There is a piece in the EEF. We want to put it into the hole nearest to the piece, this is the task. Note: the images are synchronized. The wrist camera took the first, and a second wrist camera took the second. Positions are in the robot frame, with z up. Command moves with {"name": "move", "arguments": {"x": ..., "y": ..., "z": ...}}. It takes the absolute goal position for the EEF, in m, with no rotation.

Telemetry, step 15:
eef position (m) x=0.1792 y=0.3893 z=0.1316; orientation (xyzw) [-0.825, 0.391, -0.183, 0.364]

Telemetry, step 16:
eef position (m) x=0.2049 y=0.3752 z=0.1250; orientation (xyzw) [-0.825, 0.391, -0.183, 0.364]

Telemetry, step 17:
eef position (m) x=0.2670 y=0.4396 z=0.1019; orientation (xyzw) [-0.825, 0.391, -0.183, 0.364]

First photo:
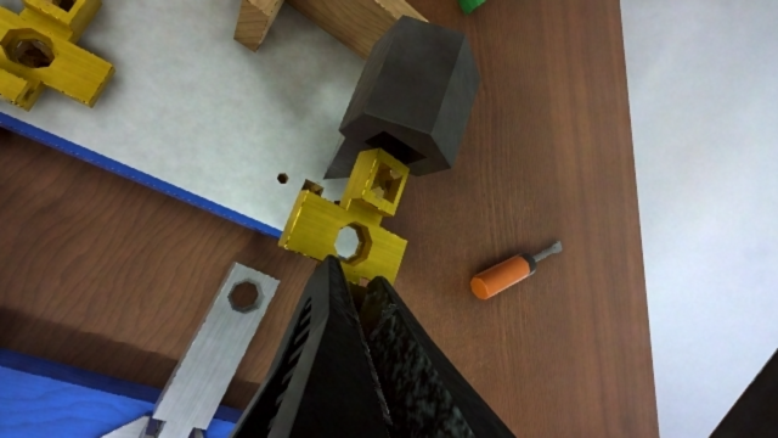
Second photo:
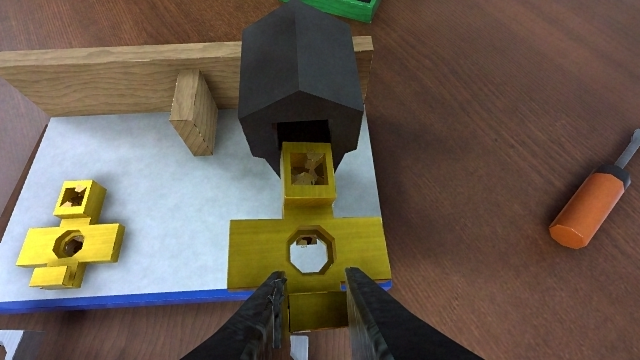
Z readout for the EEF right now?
0.1019 m
